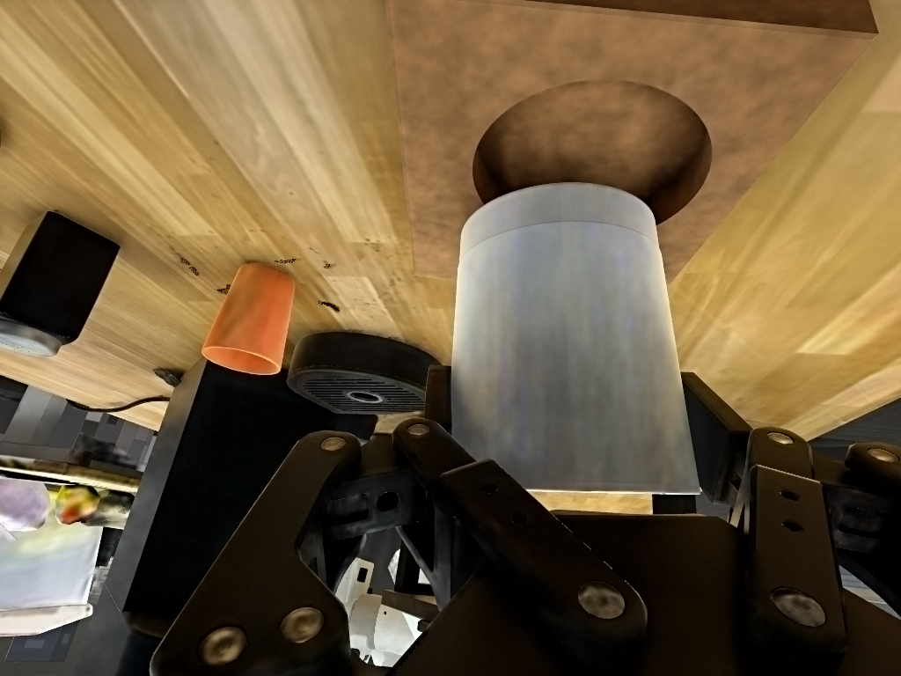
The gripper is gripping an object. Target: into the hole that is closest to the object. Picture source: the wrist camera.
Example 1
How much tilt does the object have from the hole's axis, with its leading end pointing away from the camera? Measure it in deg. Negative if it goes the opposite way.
-7

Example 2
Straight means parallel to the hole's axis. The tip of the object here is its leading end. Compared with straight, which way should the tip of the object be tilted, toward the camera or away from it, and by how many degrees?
Away from the camera, 7°

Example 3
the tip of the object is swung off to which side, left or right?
left

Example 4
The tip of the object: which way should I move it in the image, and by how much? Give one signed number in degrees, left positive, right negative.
-5°

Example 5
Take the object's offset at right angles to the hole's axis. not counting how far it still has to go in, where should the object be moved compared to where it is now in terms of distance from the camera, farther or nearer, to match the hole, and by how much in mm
nearer, 21.8 mm

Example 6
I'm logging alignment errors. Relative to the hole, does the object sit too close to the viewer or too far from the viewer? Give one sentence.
It sits too far from the viewer.

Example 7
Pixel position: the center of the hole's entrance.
[585, 177]

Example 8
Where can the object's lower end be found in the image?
[554, 234]

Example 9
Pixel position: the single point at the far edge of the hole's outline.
[579, 243]

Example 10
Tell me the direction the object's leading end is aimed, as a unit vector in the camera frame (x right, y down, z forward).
[0.02, -0.96, 0.29]

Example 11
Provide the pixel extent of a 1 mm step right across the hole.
3.4

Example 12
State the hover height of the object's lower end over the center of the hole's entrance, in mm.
5.2 mm

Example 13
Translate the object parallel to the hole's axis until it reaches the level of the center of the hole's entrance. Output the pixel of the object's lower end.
[555, 222]

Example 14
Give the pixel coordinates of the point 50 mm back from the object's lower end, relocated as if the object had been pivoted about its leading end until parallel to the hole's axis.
[546, 372]

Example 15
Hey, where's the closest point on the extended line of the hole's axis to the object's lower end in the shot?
[584, 191]

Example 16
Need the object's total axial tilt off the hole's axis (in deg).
9°
